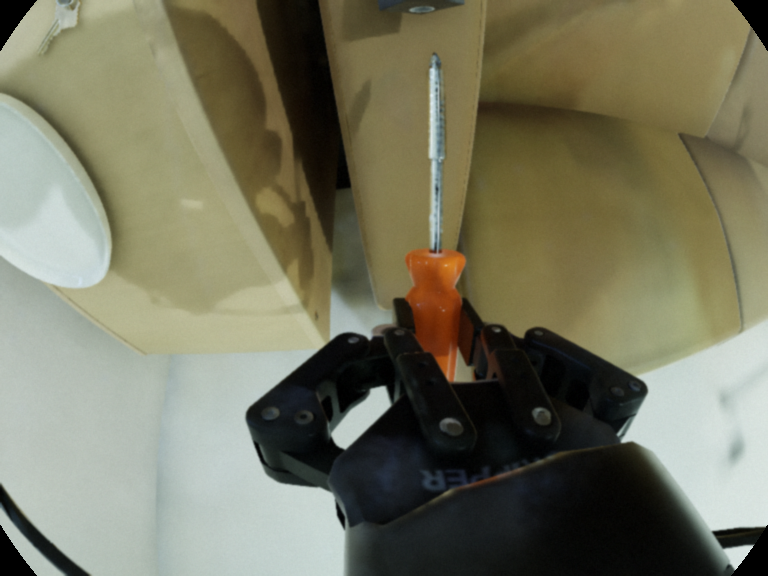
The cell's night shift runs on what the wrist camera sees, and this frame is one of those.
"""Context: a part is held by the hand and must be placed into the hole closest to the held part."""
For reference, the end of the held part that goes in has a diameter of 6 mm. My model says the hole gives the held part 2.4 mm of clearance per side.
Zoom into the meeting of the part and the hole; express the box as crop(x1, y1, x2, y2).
crop(370, 0, 510, 140)
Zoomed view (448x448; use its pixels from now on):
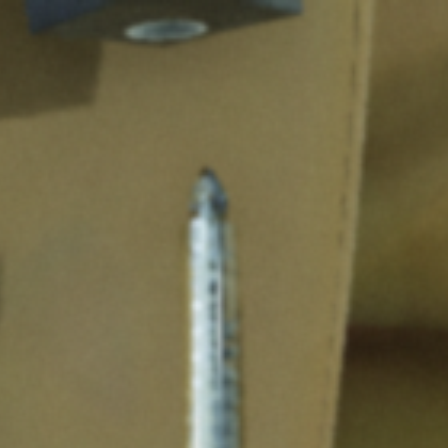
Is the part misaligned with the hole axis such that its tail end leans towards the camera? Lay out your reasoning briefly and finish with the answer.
If it were straight, the part would be seen about 84° from end-on
It's seen about 64° from end-on
Its tail end leans 84 - 64 = 20° towards the camera, so its leading end points away from the camera
Answer: Yes
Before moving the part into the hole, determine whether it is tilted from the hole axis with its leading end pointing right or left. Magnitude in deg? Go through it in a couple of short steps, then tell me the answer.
Leading end at (206, 168)
30 mm back along its center line: (211, 337)
If it were straight, that would be at (221, 344)
The difference has a component of 9.6 px left
At about 6.37 px/mm, that's 9.6 / 6.37 = 1.5 mm
Its tail end leans asin(1.5 / 30) = 3° that way, so its leading end points right
Answer: 3° right
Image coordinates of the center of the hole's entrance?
(166, 30)
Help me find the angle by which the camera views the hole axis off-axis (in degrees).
76
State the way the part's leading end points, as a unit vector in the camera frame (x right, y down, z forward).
[-0.01, -0.96, -0.29]
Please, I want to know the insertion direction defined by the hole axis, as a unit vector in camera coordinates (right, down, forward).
[-0.11, -0.80, -0.60]
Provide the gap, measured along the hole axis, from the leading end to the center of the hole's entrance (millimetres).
26.4
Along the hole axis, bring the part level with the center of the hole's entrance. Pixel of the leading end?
(189, 18)
